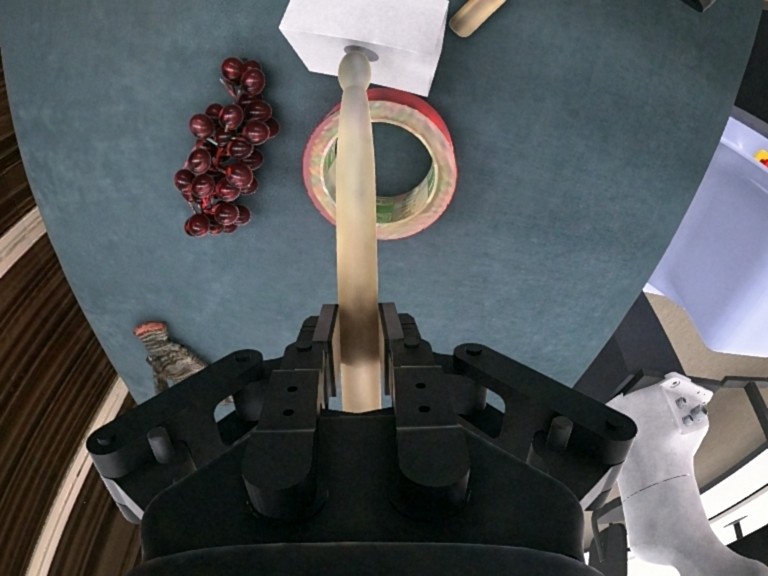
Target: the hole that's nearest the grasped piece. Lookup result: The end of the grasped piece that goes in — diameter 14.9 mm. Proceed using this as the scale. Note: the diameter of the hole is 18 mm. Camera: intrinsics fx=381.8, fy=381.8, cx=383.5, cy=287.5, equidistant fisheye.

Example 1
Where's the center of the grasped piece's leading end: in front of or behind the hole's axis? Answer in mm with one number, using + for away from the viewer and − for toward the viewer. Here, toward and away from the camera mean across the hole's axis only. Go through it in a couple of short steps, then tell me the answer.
Leading end at [354, 52], hole at [361, 53]
Gap along the axis ≈ 5.4 mm
Pushed straight in, it lands at [358, 42]
Its miss has a component of 9.6 px toward the viewer
Scale that way ≈ 0.79 px/mm
Offset = 9.6 / 0.79 = 12.2 mm
Answer: -12.2
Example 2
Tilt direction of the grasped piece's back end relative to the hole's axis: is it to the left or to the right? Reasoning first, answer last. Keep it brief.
Leading end at [354, 52]
50 mm back along its center line: [355, 151]
If it were straight, that would be at [322, 152]
The difference has a component of 30.5 px to the right
At about 2.31 px/mm, that's 30.5 / 2.31 = 13.2 mm
Its back end leans asin(13.2 / 50) = 15° that way, so its leading end points to the left
Answer: right
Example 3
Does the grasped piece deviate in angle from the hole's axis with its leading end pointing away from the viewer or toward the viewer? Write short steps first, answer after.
If it were straight, the grasped piece would be seen about 68° from end-on
It's seen about 56° from end-on
Its back end leans 68 - 56 = 12° toward the viewer, so its leading end points away from the viewer
Answer: away
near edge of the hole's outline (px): [363, 47]
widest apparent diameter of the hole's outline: 36 px
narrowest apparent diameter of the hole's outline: 13 px
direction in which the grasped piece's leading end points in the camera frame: [-0.02, -1.00, -0.03]
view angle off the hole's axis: 68°
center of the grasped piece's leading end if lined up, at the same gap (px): [358, 63]
